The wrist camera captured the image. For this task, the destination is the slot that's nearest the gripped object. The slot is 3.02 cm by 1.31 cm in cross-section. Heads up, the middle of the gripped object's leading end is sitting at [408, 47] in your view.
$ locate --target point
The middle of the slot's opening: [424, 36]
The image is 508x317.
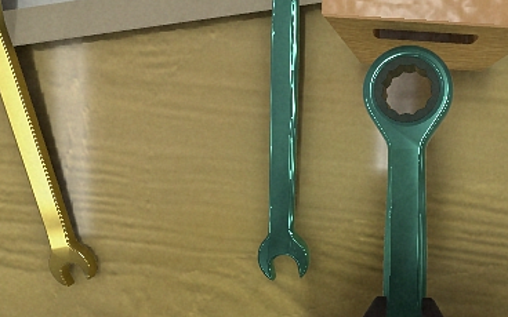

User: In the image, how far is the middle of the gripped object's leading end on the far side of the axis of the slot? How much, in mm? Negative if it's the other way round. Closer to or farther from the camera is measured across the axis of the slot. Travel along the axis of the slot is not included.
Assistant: -4
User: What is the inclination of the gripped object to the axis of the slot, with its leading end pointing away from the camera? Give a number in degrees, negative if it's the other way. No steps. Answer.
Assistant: 8
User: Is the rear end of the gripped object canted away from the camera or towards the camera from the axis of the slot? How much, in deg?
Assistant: towards, 8°
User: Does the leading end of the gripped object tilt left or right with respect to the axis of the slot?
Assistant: left
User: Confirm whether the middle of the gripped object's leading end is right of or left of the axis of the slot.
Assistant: left
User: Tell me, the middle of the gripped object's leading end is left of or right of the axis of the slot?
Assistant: left
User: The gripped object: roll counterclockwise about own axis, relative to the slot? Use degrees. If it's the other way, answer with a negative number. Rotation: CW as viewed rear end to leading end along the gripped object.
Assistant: 7
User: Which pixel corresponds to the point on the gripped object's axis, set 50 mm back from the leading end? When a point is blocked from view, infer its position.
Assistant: [405, 223]
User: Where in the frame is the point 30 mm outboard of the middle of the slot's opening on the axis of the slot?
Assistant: [416, 139]
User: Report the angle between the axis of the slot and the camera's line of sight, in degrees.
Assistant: 78°
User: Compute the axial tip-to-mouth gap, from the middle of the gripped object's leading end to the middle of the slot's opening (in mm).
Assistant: 4 mm
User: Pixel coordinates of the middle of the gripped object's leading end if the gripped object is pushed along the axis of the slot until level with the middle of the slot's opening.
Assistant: [409, 33]
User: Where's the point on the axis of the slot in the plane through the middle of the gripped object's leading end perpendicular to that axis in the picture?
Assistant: [423, 51]
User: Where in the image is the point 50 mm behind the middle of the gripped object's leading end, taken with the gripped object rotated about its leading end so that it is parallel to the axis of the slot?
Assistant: [395, 218]
